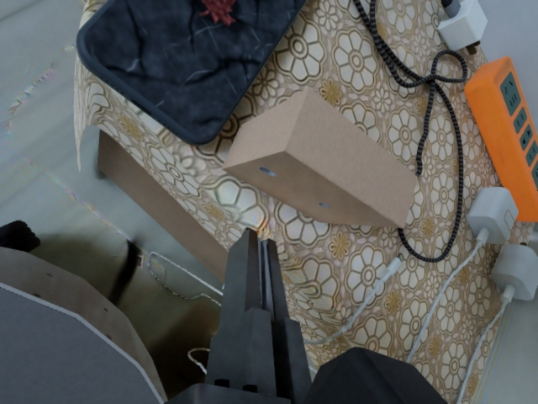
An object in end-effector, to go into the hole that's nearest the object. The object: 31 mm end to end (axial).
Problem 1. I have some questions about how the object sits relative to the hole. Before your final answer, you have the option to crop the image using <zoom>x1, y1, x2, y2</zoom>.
<zoom>230, 140, 330, 240</zoom>
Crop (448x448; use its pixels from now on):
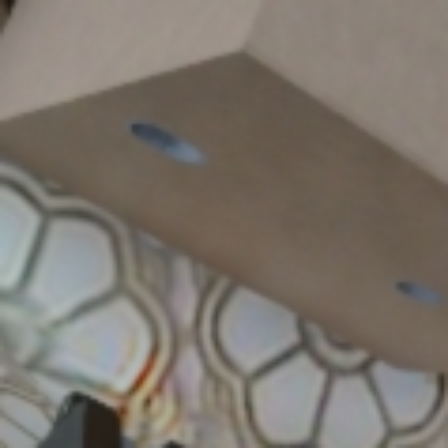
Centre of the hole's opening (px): (165, 142)
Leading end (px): (95, 399)
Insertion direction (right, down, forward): [0.35, -0.91, 0.23]
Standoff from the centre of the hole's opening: 28.3 mm
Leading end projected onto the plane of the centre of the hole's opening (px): (188, 166)
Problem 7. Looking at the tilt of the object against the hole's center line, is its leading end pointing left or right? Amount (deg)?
Right, 1 degree
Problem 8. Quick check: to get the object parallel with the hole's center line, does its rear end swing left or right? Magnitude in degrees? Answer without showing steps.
Right, 1 degree
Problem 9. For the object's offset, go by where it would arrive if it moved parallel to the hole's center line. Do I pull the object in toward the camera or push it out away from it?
Pull it in toward the camera, 5.1 mm.
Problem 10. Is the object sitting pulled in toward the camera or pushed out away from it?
Pushed out away from the camera, 5.1 mm.
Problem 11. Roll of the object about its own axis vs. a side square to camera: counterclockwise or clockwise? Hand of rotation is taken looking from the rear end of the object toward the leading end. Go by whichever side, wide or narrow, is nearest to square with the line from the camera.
Clockwise
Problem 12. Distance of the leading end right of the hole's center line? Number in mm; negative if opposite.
3.3
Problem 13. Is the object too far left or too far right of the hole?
right
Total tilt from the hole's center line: 1 degree
